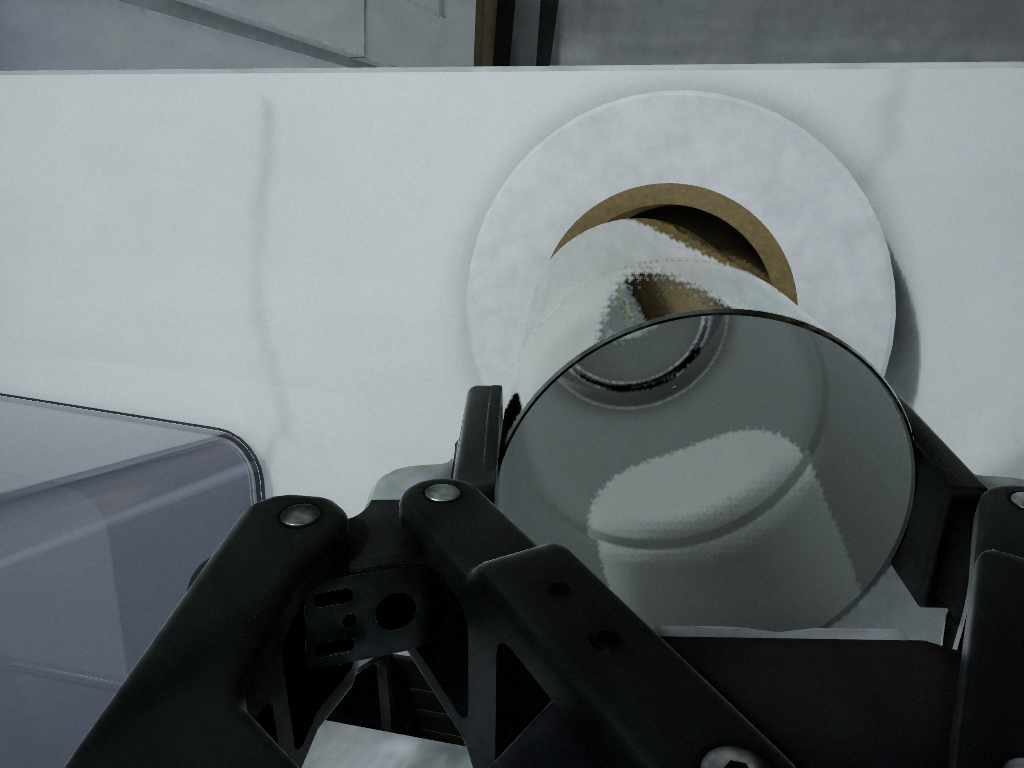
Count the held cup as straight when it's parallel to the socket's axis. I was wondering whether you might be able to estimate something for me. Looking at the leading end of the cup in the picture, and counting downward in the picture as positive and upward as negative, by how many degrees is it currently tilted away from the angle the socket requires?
-12°

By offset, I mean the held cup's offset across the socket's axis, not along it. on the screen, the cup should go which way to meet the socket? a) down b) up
a

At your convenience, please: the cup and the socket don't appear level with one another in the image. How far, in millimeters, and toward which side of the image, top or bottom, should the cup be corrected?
Toward the bottom, 2 mm

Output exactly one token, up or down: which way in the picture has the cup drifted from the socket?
up

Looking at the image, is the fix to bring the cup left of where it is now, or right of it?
The fix is to bring it right.

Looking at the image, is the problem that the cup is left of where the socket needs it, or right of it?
It's left of it.

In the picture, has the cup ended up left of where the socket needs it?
Yes

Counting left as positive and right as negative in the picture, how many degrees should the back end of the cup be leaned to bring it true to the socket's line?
21°
